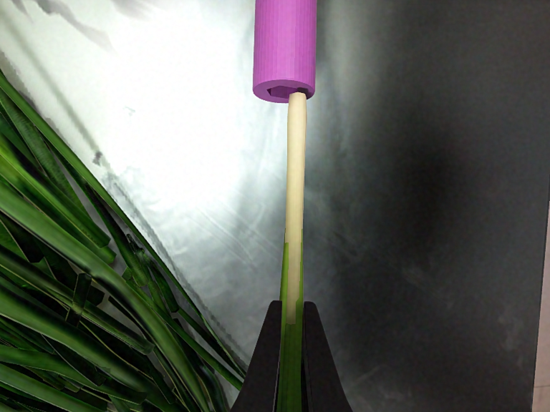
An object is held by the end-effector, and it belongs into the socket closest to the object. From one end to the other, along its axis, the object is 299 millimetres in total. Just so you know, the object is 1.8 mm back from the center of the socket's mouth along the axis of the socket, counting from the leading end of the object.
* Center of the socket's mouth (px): (283, 92)
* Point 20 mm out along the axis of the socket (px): (282, 148)
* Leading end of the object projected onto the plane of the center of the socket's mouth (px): (298, 86)
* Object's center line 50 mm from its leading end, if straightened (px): (294, 240)
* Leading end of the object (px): (298, 92)
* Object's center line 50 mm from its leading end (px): (293, 240)
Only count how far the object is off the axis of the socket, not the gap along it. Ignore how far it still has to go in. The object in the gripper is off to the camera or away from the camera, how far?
To the camera, 5.0 mm.
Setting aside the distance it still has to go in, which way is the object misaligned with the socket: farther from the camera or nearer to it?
Nearer
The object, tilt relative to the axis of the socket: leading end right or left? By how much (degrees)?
0°
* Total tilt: 0°
